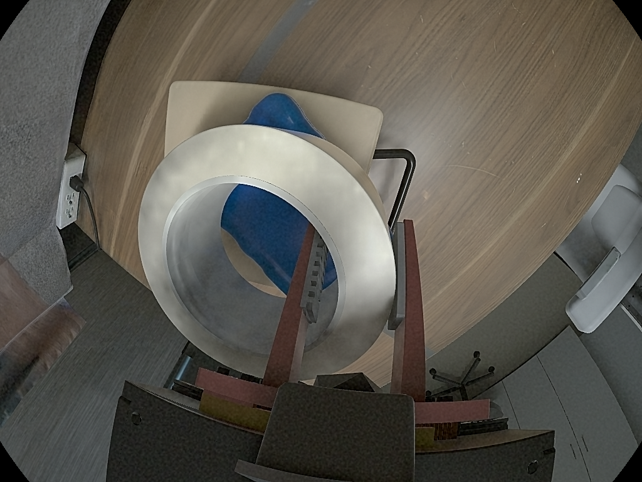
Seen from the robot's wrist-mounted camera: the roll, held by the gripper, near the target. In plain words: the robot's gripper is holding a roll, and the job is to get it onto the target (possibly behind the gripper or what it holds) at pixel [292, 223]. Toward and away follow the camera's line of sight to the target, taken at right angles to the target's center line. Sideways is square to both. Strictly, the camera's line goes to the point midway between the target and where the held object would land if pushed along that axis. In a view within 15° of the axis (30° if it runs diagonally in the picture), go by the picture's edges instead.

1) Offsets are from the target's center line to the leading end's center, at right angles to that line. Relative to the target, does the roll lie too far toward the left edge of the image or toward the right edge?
It lies too far toward the left edge.
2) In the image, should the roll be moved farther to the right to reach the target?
Yes
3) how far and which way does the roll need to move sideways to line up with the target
2 mm right
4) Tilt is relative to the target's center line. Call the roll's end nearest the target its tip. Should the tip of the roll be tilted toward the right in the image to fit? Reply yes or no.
no
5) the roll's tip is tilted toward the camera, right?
no
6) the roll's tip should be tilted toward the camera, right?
yes
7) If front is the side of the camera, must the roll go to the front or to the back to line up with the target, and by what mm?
To the front, 5 mm.
